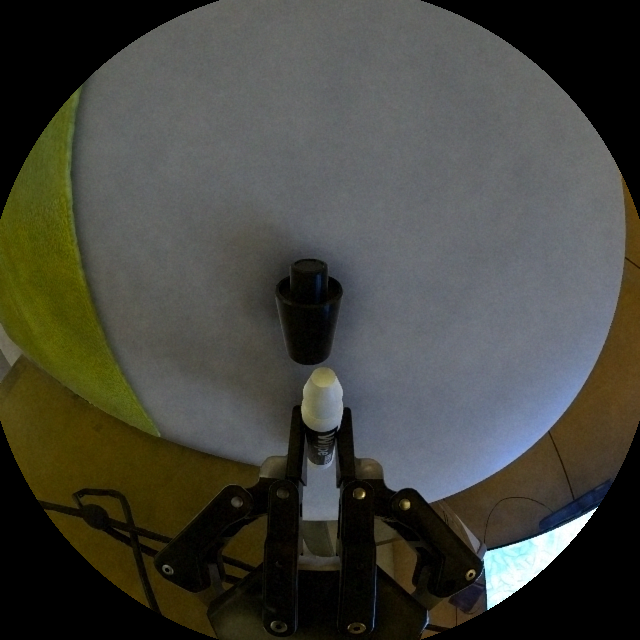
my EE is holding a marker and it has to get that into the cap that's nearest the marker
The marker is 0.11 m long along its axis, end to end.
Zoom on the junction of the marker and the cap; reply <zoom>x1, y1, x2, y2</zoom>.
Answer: <zoom>300, 300, 450, 450</zoom>
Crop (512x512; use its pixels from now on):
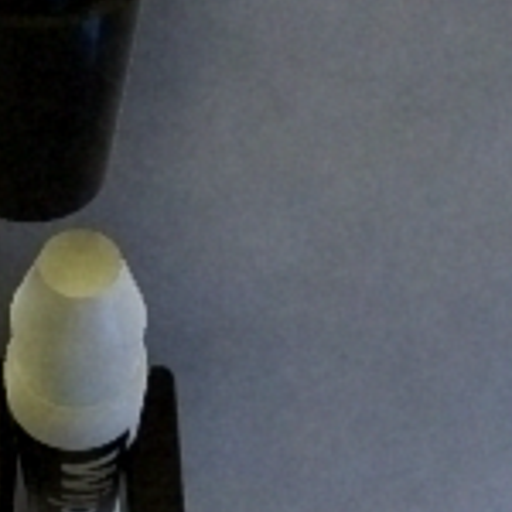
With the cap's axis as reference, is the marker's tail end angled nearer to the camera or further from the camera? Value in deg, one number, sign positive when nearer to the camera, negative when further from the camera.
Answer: -4
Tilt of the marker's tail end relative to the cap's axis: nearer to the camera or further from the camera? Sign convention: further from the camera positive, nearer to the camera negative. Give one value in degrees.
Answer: 4
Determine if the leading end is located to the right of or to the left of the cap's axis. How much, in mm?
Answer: Right, 5 mm
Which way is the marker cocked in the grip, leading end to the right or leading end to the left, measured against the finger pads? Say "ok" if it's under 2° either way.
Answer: ok
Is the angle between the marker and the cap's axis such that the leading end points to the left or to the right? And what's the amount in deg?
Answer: Left, 1°
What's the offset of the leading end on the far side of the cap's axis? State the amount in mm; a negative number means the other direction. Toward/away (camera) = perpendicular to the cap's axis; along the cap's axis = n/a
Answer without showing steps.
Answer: -8
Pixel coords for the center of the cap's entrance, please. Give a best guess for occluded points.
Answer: [31, 164]
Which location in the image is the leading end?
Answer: [80, 262]
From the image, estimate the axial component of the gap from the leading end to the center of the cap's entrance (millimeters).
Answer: 5 mm
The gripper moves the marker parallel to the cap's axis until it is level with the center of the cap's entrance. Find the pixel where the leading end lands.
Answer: [82, 228]
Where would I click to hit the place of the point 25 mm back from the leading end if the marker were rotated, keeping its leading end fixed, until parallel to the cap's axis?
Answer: [71, 388]
